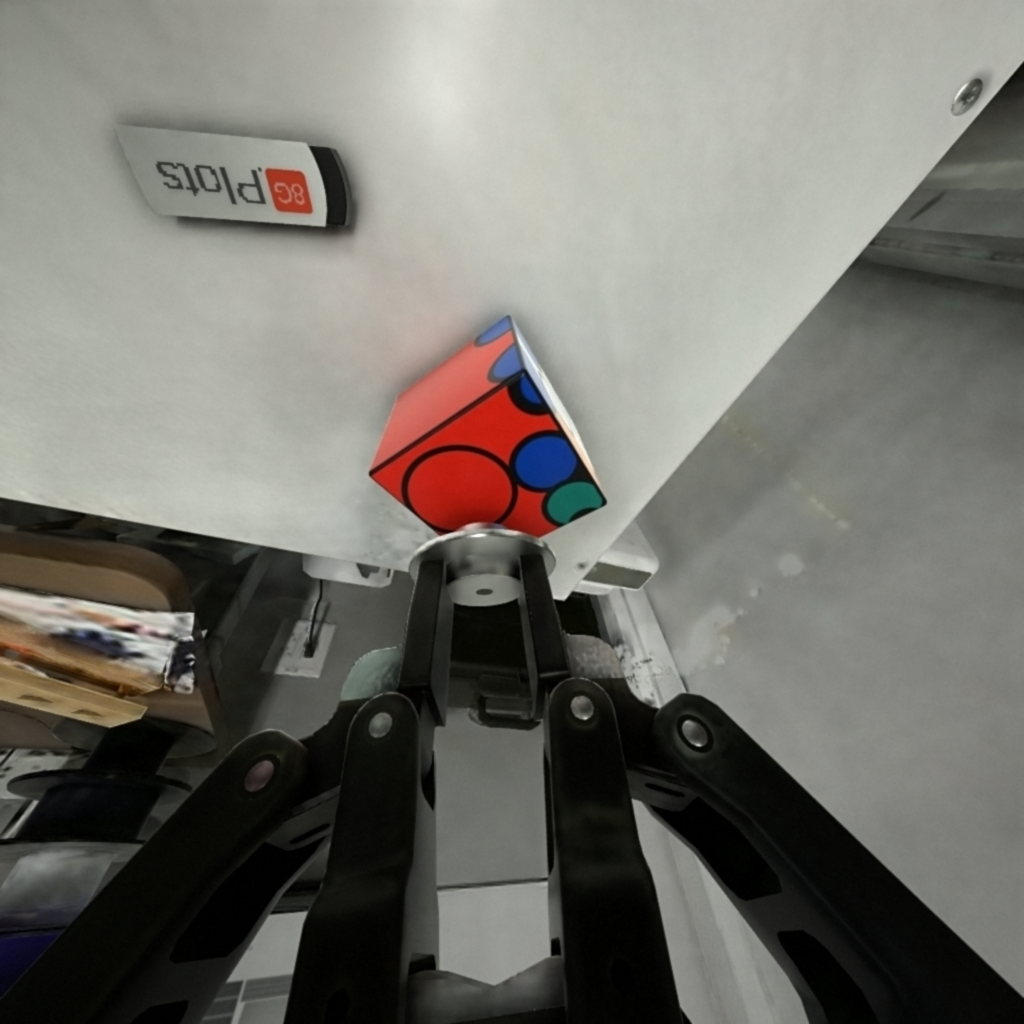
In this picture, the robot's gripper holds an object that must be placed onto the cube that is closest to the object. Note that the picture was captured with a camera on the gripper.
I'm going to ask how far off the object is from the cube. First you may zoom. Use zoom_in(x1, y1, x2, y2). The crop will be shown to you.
zoom_in(290, 310, 750, 770)
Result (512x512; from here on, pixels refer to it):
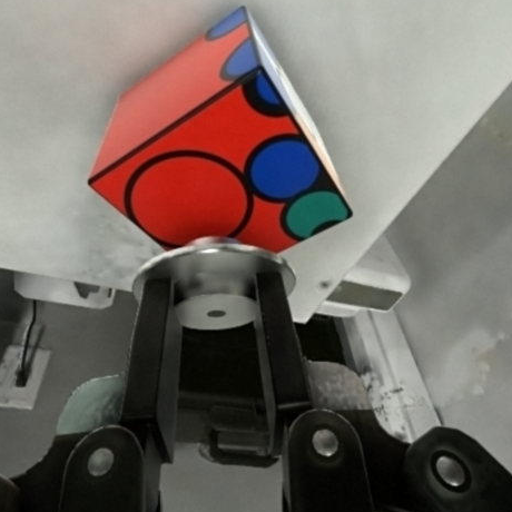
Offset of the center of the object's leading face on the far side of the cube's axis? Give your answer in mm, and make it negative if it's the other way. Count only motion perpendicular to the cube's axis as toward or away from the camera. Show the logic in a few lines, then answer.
Leading end at [214, 254], cube at [229, 202]
Gap along the axis ≈ 9.9 mm
Pushed straight on, it lands at [213, 230]
Its miss has a component of 27.8 px away from the camera
Scale that way ≈ 2.53 px/mm
Offset = 27.8 / 2.53 = 11.0 mm
Answer: 11.0
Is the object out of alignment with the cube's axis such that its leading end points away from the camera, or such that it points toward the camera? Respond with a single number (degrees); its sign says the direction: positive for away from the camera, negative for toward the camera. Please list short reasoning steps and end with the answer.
Leading end at [214, 254]
10 mm back along its center line: [215, 285]
If it were straight, that would be at [214, 280]
The difference has a component of 5.7 px away from the camera
At about 2.37 px/mm, that's 5.7 / 2.37 = 2.4 mm
Its rear end leans asin(2.4 / 10) = 14° that way, so its leading end points toward the camera
Answer: -14
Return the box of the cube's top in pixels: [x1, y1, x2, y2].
[83, 65, 355, 289]
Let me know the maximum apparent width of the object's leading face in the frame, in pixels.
69 px
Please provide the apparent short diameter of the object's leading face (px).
34 px
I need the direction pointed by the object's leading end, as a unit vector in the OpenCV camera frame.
[-0.08, -0.83, 0.56]
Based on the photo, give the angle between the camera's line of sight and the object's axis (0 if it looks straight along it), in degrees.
60 degrees
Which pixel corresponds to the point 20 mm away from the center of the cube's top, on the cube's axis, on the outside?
[232, 251]
